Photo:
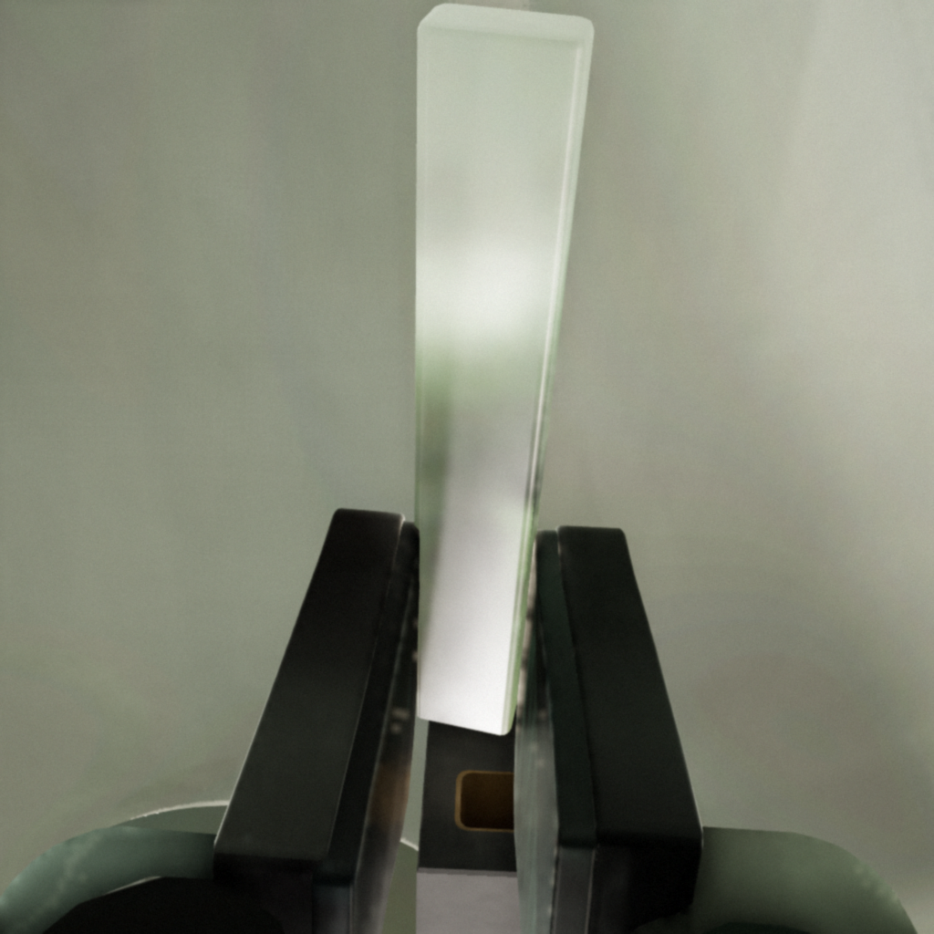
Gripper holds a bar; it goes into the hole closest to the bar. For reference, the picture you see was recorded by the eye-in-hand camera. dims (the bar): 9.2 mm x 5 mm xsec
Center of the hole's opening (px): (514, 801)
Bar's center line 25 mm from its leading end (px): (477, 507)
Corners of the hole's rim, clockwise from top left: (461, 772), (566, 777), (570, 832), (459, 827)
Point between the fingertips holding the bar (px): (470, 607)
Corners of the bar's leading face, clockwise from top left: (424, 677), (518, 696), (509, 740), (410, 719)
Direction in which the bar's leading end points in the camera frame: [-0.04, 0.77, 0.63]
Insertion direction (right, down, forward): [-0.03, 0.84, 0.55]
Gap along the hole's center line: 12.9 mm
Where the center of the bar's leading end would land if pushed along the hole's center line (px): (461, 797)
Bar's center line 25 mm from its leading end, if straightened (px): (476, 486)
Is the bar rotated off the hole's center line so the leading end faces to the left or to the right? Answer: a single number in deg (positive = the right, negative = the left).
-1
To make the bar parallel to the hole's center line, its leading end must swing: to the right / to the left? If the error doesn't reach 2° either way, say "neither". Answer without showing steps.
neither
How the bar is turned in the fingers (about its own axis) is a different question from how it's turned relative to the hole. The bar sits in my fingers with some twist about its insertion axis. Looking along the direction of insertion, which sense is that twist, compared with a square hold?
Clockwise
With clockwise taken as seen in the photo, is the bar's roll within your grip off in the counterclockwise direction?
No
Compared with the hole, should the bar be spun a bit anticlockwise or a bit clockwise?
anticlockwise
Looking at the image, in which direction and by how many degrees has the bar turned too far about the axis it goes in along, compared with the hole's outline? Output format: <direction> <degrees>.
clockwise 11
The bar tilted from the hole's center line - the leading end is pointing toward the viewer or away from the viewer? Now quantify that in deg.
6° away
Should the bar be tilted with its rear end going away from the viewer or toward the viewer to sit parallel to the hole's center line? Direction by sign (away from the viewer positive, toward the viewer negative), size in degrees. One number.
+6
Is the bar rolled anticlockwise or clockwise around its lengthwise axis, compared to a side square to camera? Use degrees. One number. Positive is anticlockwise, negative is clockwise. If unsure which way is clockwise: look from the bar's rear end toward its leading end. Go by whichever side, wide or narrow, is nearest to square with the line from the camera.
-10
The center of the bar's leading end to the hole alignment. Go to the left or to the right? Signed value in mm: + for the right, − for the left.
+5.4
